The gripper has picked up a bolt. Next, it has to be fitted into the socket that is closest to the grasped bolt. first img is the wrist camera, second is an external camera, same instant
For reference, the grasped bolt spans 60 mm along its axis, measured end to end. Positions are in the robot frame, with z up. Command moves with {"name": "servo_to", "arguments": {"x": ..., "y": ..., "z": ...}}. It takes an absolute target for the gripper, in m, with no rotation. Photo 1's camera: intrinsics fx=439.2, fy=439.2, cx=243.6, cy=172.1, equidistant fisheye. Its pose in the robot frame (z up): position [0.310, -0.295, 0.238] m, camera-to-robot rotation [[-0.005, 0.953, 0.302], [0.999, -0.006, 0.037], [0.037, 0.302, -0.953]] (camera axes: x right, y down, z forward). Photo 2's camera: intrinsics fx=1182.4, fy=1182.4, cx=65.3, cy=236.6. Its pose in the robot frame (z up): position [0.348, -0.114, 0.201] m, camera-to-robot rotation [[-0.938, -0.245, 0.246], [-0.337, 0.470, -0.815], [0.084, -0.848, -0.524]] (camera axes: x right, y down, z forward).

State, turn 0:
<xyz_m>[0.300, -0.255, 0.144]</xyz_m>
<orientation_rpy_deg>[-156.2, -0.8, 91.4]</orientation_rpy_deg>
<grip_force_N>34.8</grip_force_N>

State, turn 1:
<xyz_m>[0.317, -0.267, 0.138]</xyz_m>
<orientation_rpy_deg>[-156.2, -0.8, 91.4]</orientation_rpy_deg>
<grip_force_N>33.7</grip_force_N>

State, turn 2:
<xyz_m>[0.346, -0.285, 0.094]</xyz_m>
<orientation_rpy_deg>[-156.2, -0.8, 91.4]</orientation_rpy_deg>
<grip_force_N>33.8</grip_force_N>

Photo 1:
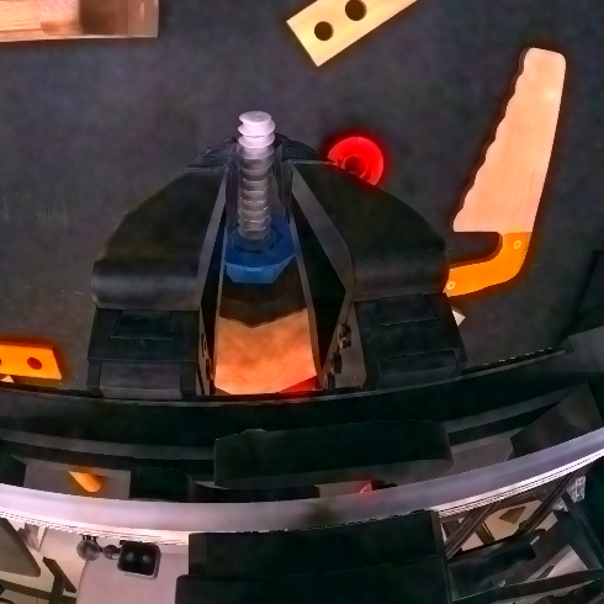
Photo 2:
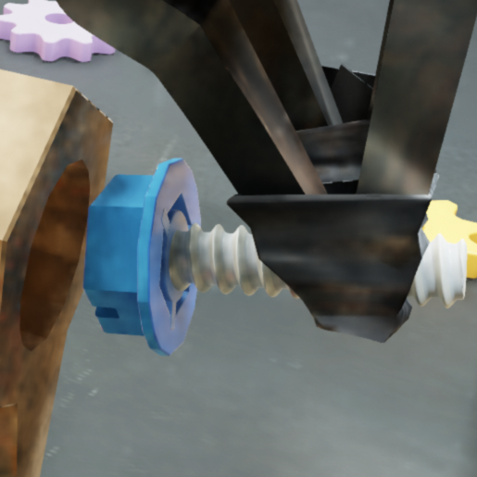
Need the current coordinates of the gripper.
[0.346, -0.285, 0.094]
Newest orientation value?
[-156.2, -0.8, 91.4]
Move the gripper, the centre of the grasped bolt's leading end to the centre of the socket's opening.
{"name": "servo_to", "arguments": {"x": 0.355, "y": -0.285, "z": 0.091}}
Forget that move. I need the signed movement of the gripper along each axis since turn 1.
[0.029, -0.018, -0.044]
